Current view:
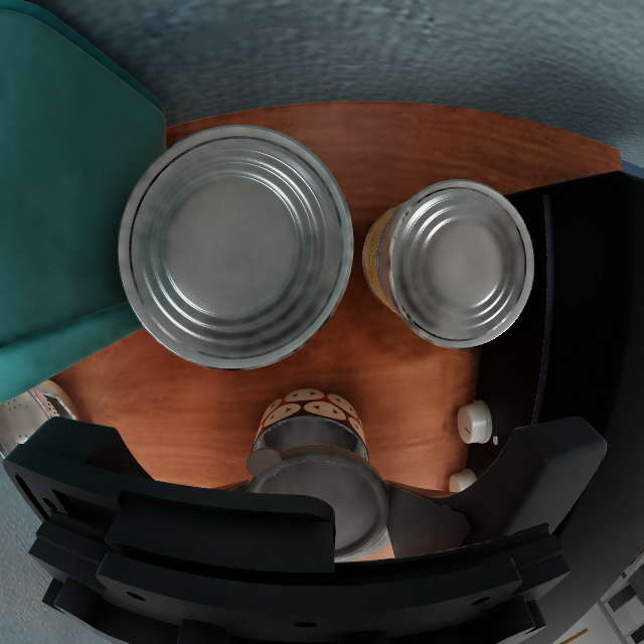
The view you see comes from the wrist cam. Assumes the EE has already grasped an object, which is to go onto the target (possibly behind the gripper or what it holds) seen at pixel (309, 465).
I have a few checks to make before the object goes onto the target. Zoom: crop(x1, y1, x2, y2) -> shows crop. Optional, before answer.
crop(210, 330, 460, 580)
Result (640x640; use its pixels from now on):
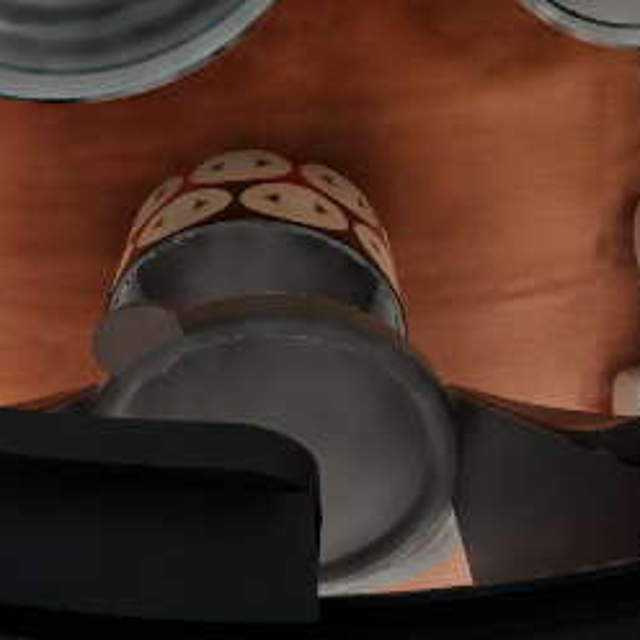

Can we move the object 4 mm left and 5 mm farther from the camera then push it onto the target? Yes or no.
No. That move goes the wrong way. Tilt the object's tail end 9° farther from the camera, pivoting on its leading end. Move the object 4 mm left and 5 mm closer to the camera. Then slide it straight on.

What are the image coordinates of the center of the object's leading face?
[272, 446]

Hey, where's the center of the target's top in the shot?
[254, 346]

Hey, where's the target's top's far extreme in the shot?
[252, 449]

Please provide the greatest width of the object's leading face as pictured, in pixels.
360 px

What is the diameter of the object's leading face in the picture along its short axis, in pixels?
275 px

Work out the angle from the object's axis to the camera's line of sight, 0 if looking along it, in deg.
37°

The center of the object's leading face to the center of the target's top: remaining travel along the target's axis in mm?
24 mm

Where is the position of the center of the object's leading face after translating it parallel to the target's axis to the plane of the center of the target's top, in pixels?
[273, 364]
